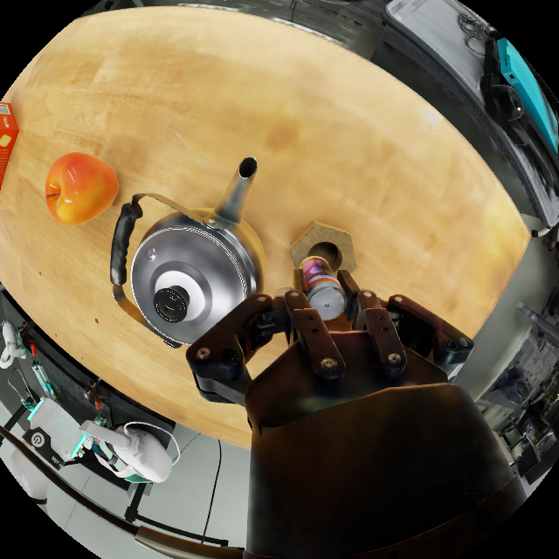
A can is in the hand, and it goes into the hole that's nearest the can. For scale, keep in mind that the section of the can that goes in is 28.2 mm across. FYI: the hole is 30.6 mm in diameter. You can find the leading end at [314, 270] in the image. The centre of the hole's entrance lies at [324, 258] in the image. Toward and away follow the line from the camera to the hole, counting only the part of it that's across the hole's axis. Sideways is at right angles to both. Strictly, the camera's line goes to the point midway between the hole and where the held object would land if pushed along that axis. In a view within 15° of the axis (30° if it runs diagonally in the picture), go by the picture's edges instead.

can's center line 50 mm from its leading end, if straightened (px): [322, 294]
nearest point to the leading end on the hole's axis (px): [325, 259]
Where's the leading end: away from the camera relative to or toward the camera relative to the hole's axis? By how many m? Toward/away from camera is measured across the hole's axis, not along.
away, 0.0045 m
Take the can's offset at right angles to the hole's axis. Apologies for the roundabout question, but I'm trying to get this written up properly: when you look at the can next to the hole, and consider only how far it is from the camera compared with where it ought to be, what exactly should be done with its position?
Move it closer to the camera
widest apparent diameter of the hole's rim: 35 px
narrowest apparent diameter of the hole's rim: 33 px
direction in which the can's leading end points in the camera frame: [0.02, -0.44, 0.90]
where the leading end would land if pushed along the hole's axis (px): [313, 269]
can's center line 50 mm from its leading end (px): [322, 301]
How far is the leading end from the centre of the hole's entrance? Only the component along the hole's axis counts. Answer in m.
Hard to tell at this size: about 0.0000 to 0.0160 m. A closer look would settle it.
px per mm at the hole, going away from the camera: 1.1
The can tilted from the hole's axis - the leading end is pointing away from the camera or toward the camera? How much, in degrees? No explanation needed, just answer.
toward, 5°
